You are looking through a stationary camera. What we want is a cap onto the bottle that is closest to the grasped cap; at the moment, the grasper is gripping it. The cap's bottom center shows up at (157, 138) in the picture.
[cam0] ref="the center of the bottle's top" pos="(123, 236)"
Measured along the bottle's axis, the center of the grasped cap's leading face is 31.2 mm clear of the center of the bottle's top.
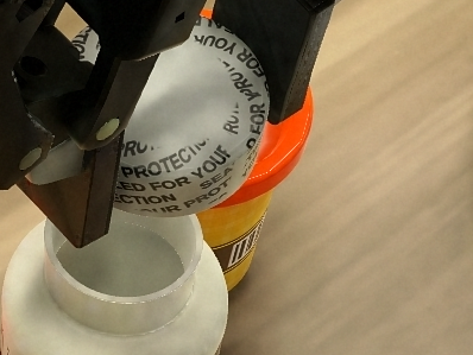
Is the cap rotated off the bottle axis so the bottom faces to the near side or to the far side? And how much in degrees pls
2° to the far side
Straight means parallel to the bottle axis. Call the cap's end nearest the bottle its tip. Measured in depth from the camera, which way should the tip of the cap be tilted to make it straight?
Toward the camera
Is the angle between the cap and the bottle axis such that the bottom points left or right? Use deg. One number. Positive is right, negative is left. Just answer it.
0
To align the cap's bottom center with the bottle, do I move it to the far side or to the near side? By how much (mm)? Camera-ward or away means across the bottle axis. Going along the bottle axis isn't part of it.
1.6 mm to the near side
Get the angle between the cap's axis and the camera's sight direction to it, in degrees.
36
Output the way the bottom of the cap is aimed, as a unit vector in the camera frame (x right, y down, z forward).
[-0.14, 0.52, 0.84]
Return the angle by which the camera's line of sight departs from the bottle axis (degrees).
35
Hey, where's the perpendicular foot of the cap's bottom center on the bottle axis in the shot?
(136, 142)
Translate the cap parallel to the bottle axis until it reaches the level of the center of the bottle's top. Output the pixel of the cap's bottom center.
(143, 233)
